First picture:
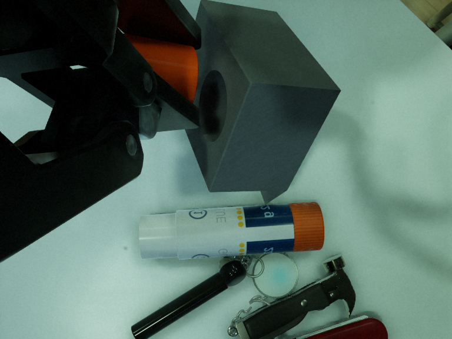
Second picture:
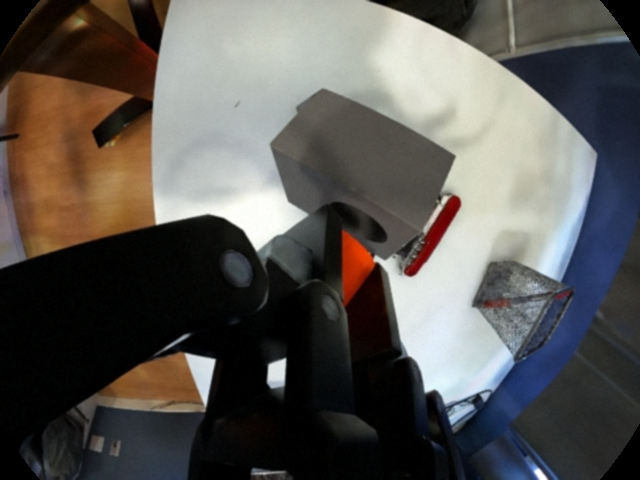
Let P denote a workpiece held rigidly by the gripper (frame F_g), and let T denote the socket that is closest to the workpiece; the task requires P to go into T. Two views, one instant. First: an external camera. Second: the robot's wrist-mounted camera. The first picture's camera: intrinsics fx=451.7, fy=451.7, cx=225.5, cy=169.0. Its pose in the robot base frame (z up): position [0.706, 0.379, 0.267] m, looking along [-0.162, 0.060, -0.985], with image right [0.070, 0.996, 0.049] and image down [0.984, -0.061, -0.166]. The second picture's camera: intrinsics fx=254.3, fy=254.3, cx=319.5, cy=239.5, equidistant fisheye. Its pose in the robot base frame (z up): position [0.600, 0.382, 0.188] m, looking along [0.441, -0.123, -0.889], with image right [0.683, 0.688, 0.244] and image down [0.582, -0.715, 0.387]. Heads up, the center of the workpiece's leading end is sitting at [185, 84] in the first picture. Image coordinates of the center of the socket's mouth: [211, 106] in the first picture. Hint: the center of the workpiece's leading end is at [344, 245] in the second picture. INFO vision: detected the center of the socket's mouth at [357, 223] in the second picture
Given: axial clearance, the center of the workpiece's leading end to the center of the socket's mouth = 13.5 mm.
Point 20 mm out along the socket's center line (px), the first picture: [162, 103]
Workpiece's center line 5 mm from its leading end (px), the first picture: [172, 81]
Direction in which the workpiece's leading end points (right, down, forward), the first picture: [0.92, 0.08, 0.39]
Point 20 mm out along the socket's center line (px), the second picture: [332, 263]
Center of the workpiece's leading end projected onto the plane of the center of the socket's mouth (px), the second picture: [362, 216]
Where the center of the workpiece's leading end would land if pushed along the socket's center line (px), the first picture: [219, 86]
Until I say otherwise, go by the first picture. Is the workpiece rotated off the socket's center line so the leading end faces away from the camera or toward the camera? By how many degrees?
Toward, 2.5°
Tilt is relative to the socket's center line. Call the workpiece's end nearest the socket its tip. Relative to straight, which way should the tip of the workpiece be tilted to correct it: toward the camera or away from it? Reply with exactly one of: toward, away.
away
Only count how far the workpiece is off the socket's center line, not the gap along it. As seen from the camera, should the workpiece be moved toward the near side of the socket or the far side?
far
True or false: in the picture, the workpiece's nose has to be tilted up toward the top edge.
True
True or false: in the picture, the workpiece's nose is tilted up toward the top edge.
False
